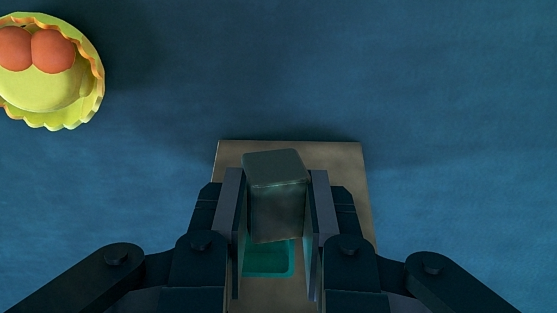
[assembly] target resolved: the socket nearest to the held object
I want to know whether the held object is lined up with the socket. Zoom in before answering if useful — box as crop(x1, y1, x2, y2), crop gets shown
crop(210, 150, 370, 310)
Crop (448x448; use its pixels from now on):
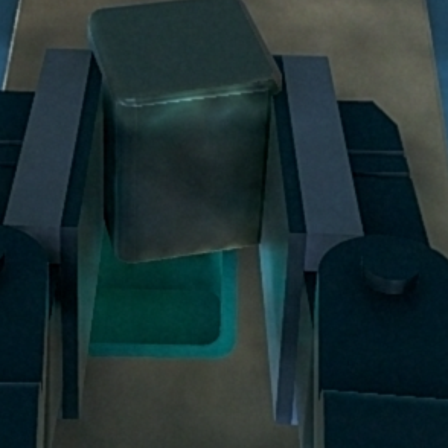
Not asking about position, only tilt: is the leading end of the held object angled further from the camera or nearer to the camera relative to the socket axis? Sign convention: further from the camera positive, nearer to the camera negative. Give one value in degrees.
-7
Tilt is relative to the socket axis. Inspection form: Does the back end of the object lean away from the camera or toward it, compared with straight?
The back end leans 7° away from the camera.
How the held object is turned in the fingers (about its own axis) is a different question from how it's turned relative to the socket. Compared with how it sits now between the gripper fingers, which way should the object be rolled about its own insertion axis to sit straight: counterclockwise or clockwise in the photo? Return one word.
clockwise
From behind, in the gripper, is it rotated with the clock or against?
against
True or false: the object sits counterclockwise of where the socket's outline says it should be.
True.
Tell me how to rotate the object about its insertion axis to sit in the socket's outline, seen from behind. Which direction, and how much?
Clockwise, 15 degrees
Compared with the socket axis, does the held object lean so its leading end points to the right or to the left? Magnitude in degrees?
Left, 2°
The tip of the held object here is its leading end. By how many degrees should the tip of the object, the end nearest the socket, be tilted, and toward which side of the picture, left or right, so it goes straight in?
2° to the right
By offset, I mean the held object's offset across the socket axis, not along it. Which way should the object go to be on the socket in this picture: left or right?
left
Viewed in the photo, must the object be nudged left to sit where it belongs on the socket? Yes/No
Yes
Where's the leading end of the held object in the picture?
(177, 206)
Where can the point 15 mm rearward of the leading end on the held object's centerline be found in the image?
(180, 101)
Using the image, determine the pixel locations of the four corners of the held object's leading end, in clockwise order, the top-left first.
(86, 167), (232, 148), (274, 246), (116, 270)
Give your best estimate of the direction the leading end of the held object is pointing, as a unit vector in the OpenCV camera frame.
[-0.03, 0.84, 0.54]
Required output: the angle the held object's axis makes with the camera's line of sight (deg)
50°
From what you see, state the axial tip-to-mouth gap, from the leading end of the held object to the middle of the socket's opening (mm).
13.0 mm
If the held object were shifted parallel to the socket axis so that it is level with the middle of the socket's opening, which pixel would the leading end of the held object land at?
(178, 278)
